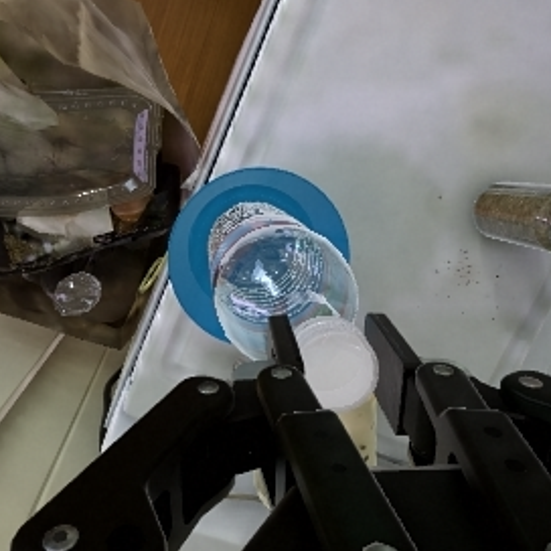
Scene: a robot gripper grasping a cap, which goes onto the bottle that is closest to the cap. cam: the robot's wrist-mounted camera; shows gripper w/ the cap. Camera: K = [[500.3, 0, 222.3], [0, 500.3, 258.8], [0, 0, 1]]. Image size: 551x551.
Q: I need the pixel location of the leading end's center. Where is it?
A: (326, 356)
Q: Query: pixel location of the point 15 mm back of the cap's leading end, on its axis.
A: (335, 373)
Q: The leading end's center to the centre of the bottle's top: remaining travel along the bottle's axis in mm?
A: 9.9 mm
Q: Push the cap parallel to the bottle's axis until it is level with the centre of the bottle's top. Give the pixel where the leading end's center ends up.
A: (318, 346)
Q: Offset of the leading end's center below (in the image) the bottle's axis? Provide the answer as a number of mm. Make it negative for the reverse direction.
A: +4.2
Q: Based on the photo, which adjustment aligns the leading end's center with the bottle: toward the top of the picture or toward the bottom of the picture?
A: Up
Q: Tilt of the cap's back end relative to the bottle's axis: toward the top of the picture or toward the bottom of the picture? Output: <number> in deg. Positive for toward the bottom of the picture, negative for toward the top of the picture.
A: -2
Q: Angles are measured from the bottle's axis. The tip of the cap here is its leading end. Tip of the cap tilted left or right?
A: Right
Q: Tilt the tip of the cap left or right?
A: Left
